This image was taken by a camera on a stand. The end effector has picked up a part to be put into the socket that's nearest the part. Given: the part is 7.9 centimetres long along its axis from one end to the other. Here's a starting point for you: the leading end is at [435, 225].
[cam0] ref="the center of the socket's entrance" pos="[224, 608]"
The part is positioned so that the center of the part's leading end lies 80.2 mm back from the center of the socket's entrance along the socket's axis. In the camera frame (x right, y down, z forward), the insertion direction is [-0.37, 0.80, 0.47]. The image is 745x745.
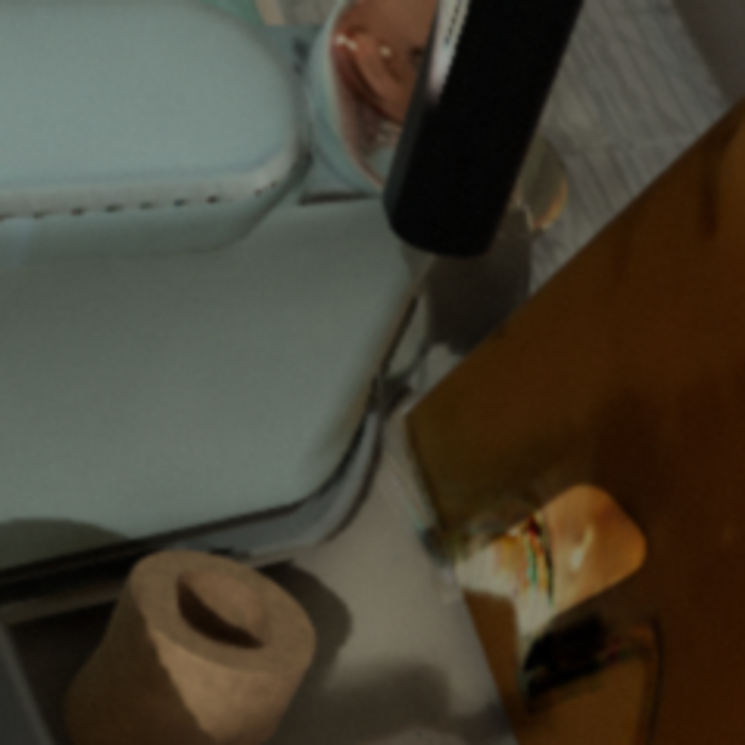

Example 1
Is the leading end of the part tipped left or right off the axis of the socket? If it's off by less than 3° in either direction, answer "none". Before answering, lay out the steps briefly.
Leading end at [435, 225]
30 mm back along its center line: [500, 25]
If it were straight, that would be at [528, 27]
The difference has a component of 25.8 px left
At about 7.2 px/mm, that's 25.8 / 7.2 = 3.6 mm
Its rear end leans asin(3.6 / 30) = 7° that way, so its leading end points right
Answer: Right

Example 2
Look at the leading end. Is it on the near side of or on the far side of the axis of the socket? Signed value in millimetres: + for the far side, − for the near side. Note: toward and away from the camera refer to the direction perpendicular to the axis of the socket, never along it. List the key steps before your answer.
Leading end at [435, 225], socket at [224, 608]
Gap along the axis ≈ 80.2 mm
Pushed straight in, it lands at [245, 631]
Its miss has a component of 11.7 px to the near side
Scale that way ≈ 2.79 px/mm
Offset = 11.7 / 2.79 = 4.2 mm
Answer: -4.2

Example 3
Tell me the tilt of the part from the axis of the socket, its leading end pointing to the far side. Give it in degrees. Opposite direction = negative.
14
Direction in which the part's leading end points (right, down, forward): [-0.20, 0.72, 0.66]
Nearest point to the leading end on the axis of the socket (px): [405, 206]
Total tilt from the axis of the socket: 15°
